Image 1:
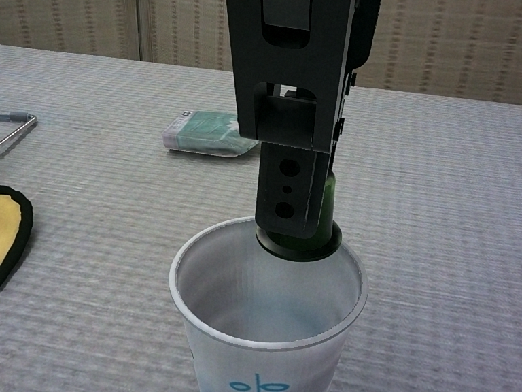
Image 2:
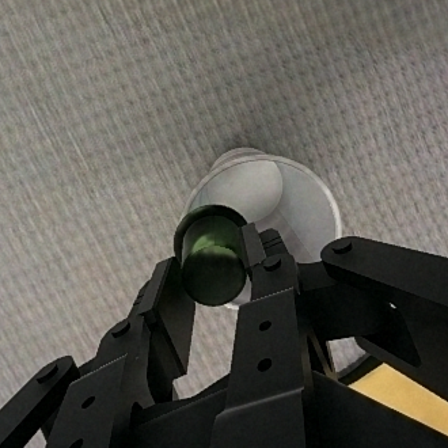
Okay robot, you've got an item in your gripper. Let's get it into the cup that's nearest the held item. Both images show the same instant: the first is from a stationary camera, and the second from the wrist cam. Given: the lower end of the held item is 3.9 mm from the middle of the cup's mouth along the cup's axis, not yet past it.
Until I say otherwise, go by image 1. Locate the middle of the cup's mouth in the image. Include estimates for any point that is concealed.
[268, 270]

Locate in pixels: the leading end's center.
[298, 235]

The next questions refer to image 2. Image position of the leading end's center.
[213, 242]

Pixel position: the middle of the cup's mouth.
[261, 236]

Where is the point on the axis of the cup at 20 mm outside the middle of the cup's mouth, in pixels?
[268, 257]

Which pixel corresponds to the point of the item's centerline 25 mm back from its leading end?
[214, 272]

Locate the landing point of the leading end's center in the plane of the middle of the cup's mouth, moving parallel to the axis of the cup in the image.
[213, 238]

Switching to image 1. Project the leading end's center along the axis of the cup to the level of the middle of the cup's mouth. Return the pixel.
[297, 242]

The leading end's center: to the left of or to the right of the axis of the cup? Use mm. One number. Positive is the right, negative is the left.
10.6

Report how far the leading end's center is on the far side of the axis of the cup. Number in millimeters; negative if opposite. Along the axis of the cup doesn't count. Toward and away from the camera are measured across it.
18.5

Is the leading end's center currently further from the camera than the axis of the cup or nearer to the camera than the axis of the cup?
further
